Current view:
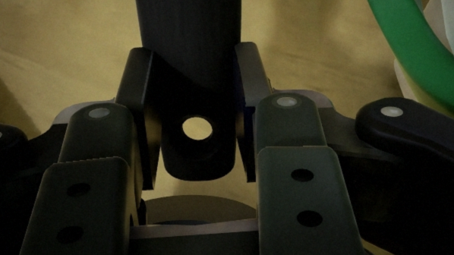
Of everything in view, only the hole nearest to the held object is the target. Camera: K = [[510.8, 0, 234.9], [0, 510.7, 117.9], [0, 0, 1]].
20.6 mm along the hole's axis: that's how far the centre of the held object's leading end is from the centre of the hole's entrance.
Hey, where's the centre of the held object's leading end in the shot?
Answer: [200, 173]
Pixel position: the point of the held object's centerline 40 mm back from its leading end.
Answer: [191, 41]
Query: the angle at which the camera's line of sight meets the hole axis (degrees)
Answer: 61 degrees
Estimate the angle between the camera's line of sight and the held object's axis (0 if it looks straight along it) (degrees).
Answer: 62 degrees
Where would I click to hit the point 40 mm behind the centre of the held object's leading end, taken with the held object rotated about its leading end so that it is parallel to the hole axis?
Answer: [192, 39]
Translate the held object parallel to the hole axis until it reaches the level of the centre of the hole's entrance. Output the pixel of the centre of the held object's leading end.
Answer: [203, 235]
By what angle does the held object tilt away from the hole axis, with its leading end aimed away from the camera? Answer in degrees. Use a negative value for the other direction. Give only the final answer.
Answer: 5
